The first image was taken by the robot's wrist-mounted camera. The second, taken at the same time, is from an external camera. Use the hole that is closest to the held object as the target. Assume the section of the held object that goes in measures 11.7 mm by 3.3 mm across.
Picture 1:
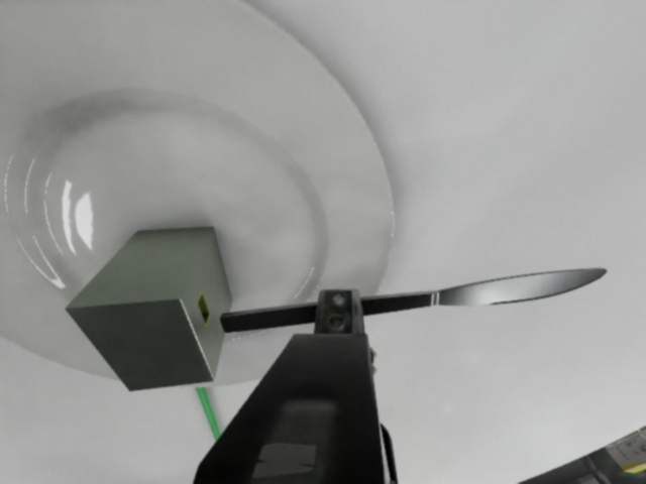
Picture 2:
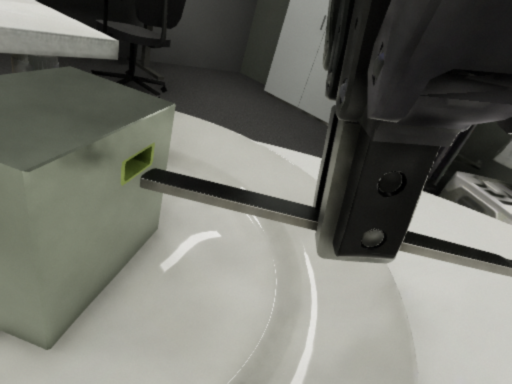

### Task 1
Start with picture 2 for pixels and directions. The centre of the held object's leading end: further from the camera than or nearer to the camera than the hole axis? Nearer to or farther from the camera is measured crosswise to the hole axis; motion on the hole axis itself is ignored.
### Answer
Nearer
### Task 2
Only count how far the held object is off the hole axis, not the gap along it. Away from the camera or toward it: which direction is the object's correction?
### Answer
Away from the camera.
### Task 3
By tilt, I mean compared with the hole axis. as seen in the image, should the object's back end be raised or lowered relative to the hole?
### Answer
it should be lowered.
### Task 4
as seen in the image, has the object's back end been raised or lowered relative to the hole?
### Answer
it's been raised.
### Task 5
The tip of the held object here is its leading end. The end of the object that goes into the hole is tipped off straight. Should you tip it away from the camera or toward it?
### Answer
away
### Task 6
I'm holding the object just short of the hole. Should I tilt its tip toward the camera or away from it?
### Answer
Away from the camera.
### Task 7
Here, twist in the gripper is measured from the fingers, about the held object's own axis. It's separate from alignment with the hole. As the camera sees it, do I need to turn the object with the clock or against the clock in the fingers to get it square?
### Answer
against
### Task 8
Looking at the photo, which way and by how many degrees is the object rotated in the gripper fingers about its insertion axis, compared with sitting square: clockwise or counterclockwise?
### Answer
clockwise, 8.6°
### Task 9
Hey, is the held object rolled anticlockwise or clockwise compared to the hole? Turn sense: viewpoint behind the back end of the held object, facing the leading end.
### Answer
Clockwise
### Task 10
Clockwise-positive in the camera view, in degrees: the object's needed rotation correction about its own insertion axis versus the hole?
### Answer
-10.1°
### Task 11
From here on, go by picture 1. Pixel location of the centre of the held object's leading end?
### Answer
(222, 323)
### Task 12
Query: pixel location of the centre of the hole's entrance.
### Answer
(203, 308)
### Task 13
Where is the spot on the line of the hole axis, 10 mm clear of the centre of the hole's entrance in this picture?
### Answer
(224, 307)
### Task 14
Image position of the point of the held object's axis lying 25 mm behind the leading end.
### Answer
(269, 317)
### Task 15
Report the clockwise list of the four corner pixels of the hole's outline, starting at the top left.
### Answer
(202, 292), (209, 313), (205, 324), (198, 303)
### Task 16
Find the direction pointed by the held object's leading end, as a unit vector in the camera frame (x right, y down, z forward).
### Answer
[-0.99, 0.12, 0.00]
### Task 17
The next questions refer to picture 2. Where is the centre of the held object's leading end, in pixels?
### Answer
(145, 176)
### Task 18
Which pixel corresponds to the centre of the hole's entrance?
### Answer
(138, 163)
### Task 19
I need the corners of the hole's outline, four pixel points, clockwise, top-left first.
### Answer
(125, 162), (152, 145), (150, 163), (124, 182)
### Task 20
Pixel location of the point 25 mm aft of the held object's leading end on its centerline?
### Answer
(227, 197)
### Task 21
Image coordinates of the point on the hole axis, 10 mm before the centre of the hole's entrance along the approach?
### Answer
(166, 173)
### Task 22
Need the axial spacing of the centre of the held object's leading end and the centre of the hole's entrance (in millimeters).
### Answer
7.9 mm
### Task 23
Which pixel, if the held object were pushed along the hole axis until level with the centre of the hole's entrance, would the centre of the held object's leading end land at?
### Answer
(121, 167)
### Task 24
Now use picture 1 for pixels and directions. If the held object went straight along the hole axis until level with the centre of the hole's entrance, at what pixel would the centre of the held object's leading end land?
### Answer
(207, 324)
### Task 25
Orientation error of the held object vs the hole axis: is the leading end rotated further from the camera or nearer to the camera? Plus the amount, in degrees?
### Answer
Further, 7.0°
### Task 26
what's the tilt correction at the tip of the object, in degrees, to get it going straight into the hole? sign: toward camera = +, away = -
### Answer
+7.0°
